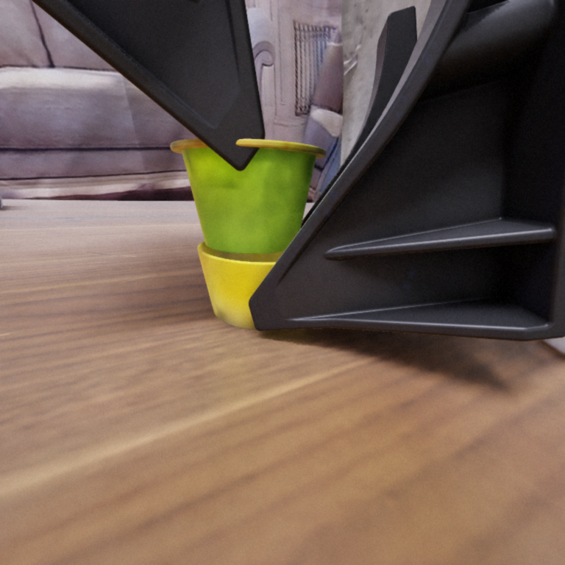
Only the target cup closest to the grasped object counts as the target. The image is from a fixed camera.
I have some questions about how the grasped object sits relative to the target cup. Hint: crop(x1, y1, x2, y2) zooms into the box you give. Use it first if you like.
crop(180, 130, 400, 350)
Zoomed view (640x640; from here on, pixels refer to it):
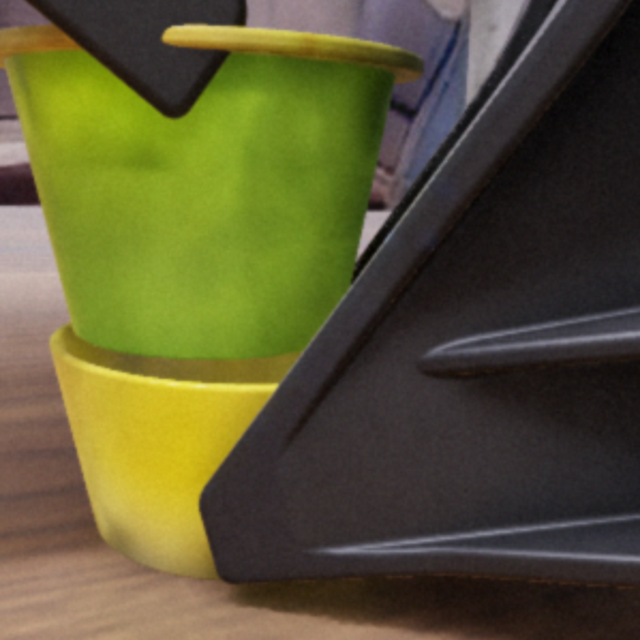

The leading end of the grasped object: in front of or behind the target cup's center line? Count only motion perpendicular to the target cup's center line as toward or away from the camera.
behind

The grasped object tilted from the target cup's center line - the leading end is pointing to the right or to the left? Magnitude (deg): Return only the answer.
right, 1.1°

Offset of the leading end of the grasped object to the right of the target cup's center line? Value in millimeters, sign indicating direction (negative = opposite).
-4

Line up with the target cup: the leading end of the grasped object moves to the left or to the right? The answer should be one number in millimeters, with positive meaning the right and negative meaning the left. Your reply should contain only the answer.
+4

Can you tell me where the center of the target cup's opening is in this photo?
(237, 336)

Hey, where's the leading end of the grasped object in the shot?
(209, 325)

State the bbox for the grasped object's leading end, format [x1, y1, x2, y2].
[72, 299, 341, 361]

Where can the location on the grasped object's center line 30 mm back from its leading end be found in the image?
(206, 102)

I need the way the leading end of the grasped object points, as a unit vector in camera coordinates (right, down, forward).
[-0.03, 0.93, 0.37]

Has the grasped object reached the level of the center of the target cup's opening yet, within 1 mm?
yes

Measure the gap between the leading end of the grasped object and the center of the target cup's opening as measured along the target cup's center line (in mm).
1 mm

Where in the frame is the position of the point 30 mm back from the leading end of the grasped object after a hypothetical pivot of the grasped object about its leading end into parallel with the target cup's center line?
(210, 102)

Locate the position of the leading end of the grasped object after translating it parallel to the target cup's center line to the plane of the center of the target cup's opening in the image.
(209, 330)

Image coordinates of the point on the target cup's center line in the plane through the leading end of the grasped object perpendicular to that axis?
(237, 331)
